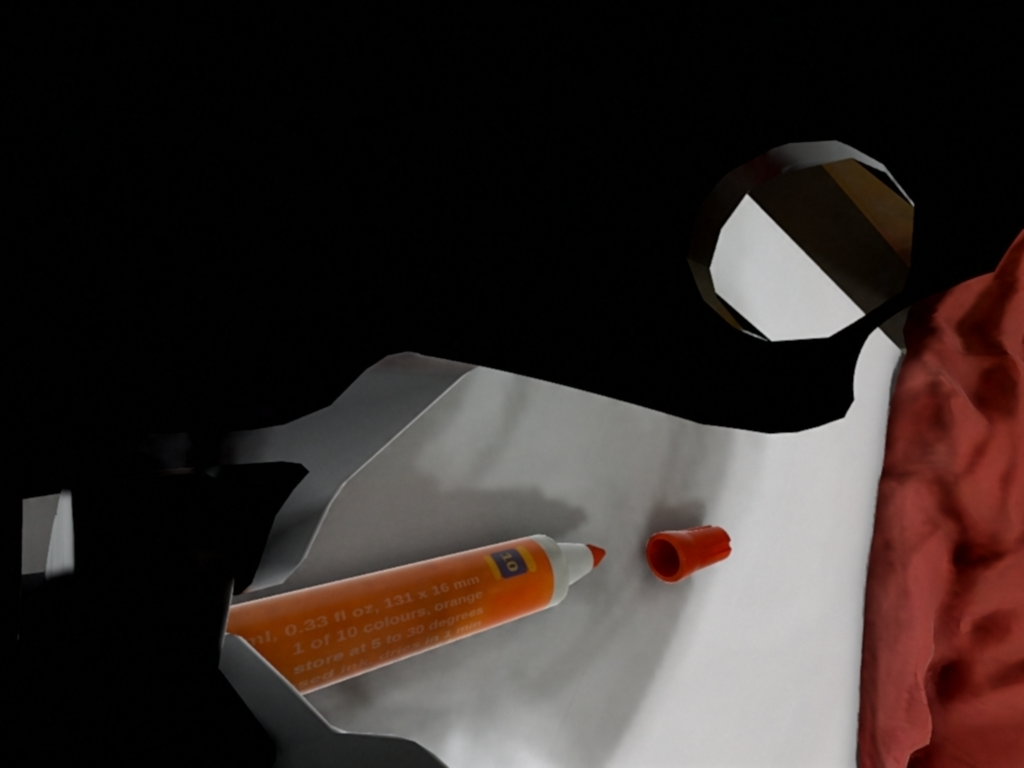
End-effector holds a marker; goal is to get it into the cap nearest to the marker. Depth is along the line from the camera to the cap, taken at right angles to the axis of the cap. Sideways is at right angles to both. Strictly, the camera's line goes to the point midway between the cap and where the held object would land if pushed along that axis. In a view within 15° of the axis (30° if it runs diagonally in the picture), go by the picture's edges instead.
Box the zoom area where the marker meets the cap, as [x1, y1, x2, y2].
[450, 400, 710, 660]
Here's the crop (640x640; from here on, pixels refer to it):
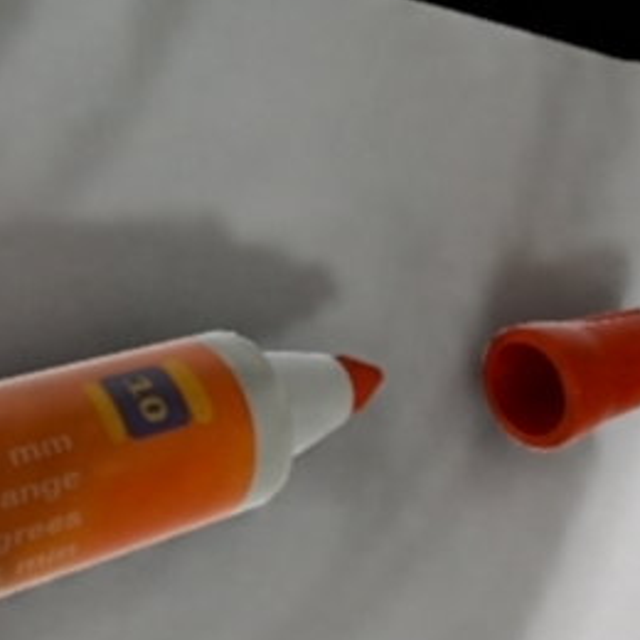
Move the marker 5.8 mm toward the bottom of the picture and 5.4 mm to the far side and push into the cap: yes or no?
No. Swing the marker's tail end 4° to the far side, pivoting on its leading end. Then make that move, and slide it straight in.
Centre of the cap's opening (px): (526, 388)
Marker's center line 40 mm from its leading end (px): (86, 460)
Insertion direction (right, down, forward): [0.82, 0.00, 0.58]
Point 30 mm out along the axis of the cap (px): (351, 441)
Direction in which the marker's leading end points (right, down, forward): [0.77, 0.02, 0.64]
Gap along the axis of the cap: 27.8 mm
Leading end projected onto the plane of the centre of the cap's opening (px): (542, 331)
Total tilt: 4°
